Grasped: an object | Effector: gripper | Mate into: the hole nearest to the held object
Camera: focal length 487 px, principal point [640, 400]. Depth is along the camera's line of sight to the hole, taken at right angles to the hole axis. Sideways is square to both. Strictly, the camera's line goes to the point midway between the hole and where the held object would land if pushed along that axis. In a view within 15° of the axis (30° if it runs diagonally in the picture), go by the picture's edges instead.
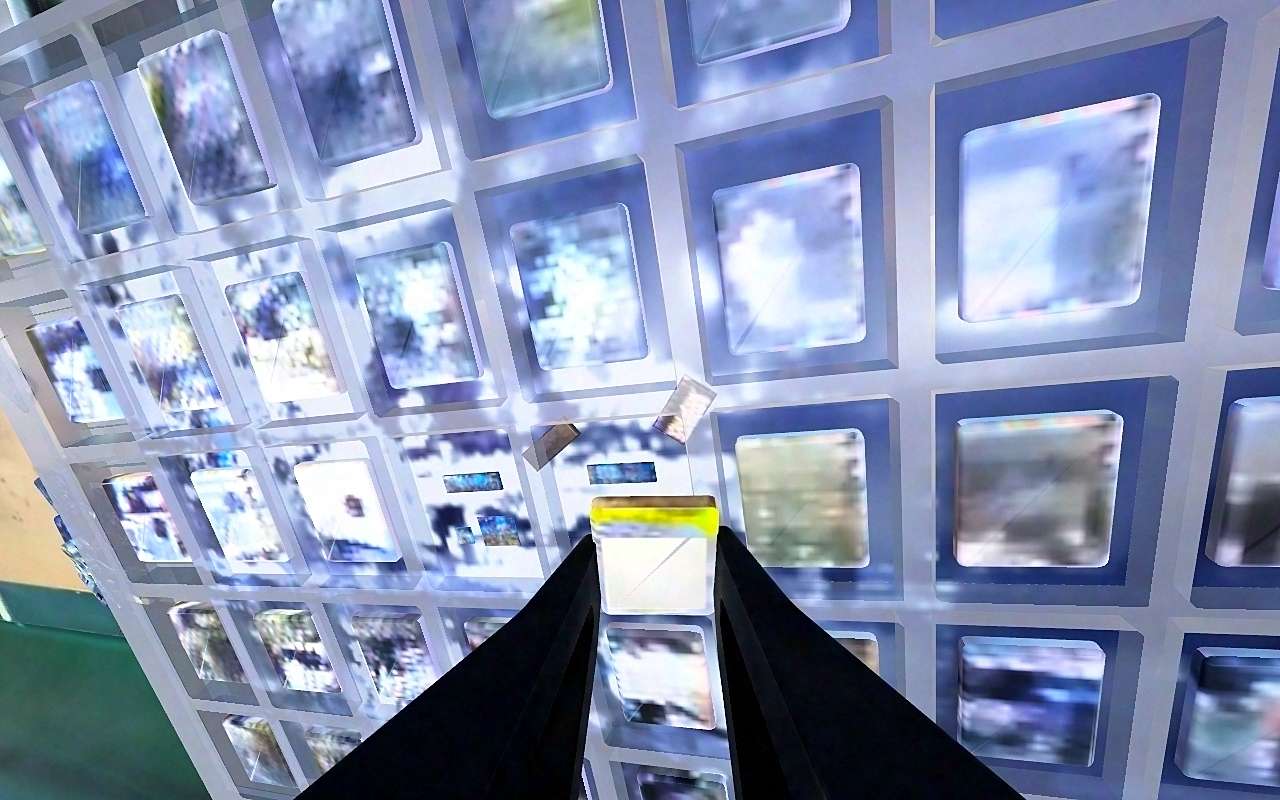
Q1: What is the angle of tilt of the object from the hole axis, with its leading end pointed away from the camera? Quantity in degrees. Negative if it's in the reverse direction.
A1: -7

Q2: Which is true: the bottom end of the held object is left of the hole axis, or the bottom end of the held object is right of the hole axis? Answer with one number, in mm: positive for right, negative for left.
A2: +11

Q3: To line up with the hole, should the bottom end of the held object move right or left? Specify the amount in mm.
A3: 11 mm left

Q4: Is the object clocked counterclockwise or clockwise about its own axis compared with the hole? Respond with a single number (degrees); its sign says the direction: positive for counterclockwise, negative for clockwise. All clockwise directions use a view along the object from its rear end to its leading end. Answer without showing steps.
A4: -8

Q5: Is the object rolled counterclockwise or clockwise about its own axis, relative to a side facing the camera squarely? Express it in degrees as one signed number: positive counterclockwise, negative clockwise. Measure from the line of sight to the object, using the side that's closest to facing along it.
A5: +3

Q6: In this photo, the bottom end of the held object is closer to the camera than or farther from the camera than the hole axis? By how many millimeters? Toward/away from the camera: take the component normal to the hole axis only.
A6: 1 mm farther

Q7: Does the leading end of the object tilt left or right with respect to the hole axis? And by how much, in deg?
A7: 14° left

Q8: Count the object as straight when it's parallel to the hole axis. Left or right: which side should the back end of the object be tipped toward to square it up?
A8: Left

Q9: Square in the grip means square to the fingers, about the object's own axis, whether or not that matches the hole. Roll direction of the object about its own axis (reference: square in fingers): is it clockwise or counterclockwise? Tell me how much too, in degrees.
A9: 1° counterclockwise
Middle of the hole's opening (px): [619, 512]
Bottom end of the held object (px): [656, 549]
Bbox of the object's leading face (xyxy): [591, 492, 717, 598]
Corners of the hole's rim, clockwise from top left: [529, 426], [681, 414], [708, 597], [568, 593]
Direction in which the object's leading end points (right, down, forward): [0.04, -0.49, 0.87]
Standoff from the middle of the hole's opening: 6 mm
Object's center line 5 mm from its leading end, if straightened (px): [651, 562]
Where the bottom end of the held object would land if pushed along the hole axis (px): [661, 535]
